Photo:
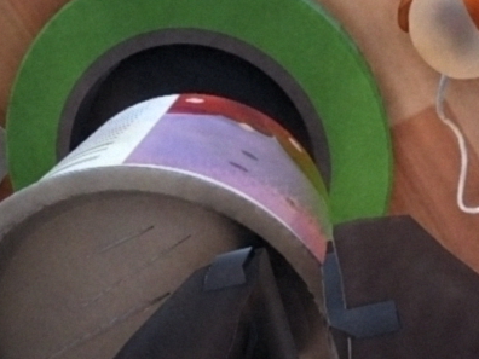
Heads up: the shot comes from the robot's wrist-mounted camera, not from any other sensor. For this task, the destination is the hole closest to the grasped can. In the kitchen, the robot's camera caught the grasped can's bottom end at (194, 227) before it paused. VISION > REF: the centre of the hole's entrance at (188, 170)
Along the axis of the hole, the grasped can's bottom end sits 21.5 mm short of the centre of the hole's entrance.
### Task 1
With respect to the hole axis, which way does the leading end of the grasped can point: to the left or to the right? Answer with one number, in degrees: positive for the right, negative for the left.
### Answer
-5

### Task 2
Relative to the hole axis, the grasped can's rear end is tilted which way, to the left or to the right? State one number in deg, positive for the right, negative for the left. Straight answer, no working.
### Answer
+5

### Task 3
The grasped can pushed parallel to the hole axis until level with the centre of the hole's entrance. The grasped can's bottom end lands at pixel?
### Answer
(213, 192)

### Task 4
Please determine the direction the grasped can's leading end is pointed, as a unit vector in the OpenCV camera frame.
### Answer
[0.11, -0.30, 0.95]

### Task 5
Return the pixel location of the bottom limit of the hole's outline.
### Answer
(190, 281)

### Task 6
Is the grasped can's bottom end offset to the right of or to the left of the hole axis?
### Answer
Right

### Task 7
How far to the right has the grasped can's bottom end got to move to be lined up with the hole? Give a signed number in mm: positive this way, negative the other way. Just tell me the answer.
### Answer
-6.7

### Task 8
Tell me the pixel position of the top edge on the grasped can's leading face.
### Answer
(193, 93)

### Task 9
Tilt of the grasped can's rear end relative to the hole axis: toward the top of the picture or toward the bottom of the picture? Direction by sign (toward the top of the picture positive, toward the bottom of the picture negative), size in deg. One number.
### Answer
+1

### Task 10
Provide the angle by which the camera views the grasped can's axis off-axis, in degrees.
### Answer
25 degrees

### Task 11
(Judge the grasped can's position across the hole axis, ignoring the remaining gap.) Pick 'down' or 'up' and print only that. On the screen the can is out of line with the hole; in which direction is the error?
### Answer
down

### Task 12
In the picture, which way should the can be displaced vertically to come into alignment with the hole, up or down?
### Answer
Up

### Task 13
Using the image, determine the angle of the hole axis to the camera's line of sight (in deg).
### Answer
24 degrees

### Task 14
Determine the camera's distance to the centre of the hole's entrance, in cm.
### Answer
16.5 cm

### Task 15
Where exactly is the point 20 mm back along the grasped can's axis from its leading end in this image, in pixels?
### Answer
(179, 267)

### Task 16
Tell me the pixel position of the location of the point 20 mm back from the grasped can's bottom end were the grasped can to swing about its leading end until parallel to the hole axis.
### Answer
(172, 268)
